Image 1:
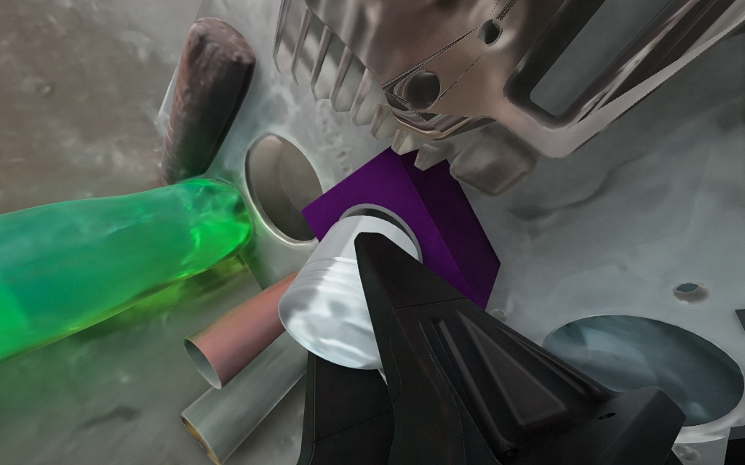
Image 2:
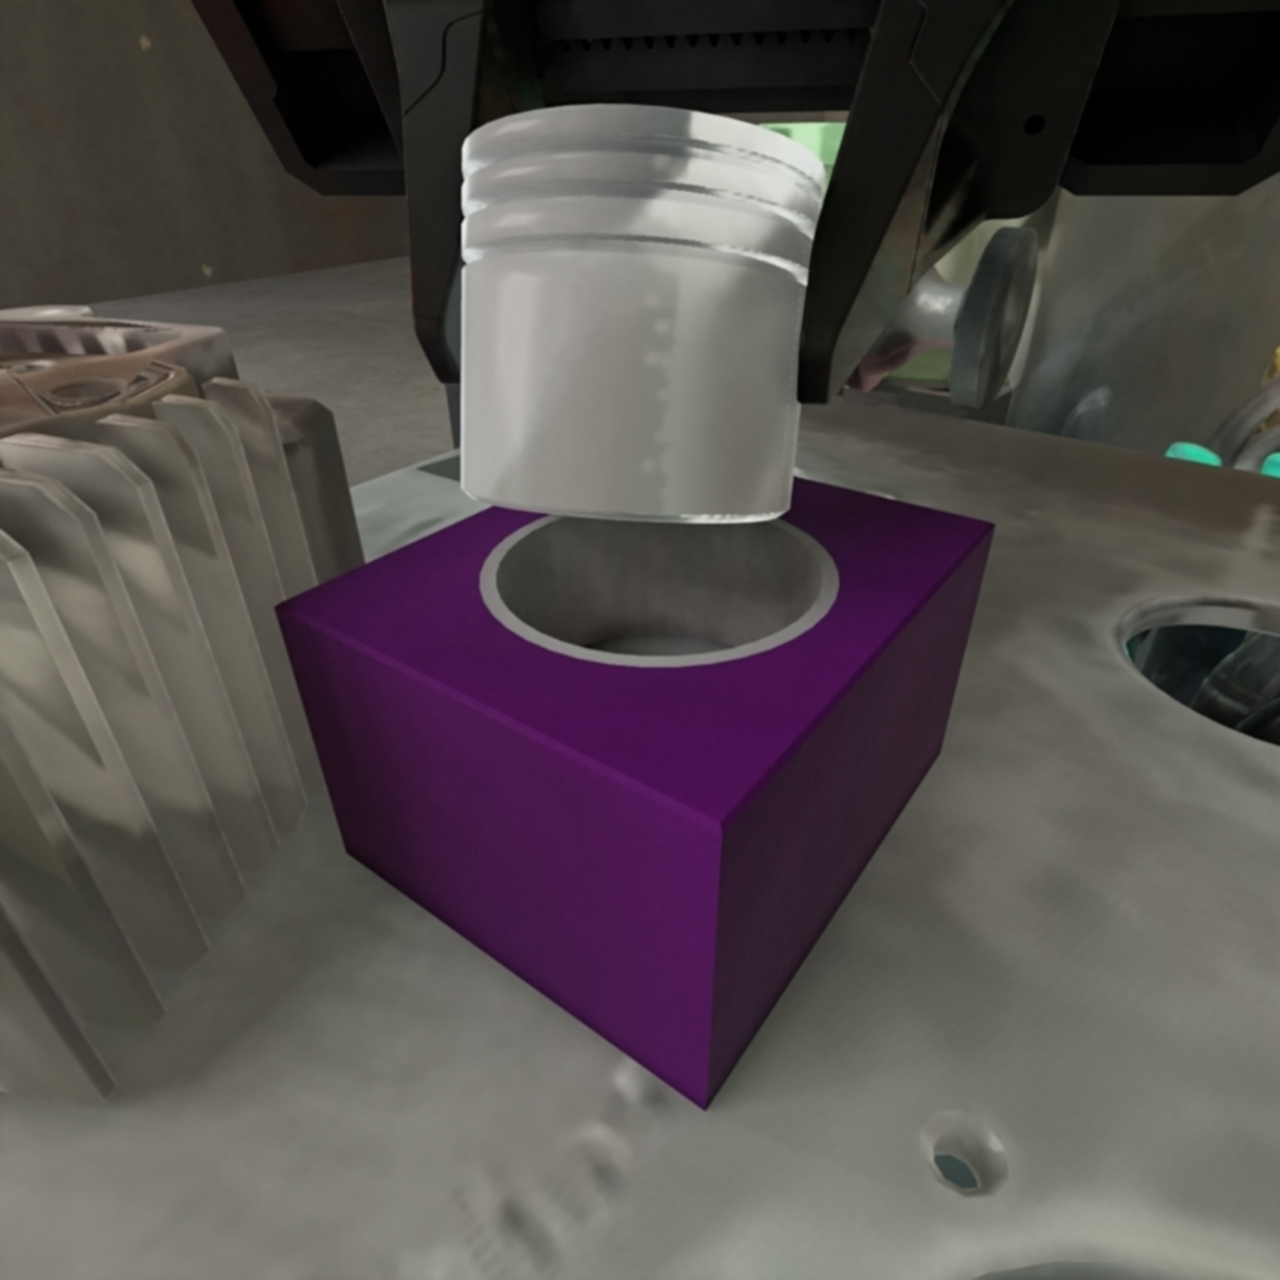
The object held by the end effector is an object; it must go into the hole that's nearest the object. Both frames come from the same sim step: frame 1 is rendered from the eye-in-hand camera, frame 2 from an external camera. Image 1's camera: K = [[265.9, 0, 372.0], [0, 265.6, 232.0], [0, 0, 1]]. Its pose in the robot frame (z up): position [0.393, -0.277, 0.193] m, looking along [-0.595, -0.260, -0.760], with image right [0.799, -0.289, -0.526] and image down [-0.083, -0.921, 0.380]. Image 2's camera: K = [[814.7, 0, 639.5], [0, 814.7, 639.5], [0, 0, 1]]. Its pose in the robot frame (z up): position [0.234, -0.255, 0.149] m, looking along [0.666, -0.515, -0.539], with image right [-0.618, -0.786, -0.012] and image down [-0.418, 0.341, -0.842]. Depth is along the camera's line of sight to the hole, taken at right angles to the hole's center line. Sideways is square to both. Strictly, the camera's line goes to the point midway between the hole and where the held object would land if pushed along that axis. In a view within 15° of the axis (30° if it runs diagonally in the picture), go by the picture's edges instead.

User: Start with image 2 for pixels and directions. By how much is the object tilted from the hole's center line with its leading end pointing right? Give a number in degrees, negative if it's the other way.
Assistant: -4
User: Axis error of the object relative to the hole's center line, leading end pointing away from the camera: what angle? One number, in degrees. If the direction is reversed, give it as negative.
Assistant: -18
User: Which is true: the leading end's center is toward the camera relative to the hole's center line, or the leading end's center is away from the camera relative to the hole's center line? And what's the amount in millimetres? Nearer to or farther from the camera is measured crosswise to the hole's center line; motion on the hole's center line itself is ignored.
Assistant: away, 1.9 mm
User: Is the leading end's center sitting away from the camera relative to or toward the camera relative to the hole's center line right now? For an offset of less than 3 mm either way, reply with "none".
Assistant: none
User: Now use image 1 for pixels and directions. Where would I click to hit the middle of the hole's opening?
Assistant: (375, 252)
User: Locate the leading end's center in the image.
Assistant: (370, 255)
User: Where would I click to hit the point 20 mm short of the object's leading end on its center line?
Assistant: (356, 287)
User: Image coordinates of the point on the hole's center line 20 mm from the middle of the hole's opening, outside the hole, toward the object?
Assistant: (351, 271)
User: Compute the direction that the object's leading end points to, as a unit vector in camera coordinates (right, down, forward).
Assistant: [0.27, -0.57, 0.77]
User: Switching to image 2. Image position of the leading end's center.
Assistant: (626, 502)
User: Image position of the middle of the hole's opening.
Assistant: (658, 566)
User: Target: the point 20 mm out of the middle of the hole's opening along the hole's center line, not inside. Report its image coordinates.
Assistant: (658, 429)
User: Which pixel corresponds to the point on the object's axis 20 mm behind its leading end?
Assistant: (634, 350)
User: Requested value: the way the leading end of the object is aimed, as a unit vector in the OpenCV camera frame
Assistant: [-0.06, 0.97, 0.25]
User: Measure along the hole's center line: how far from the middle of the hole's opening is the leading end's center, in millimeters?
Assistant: 9.0 mm
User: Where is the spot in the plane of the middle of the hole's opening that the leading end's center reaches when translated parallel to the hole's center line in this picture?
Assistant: (627, 561)
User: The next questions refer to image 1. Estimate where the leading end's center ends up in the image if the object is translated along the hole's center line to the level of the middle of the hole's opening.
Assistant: (380, 247)
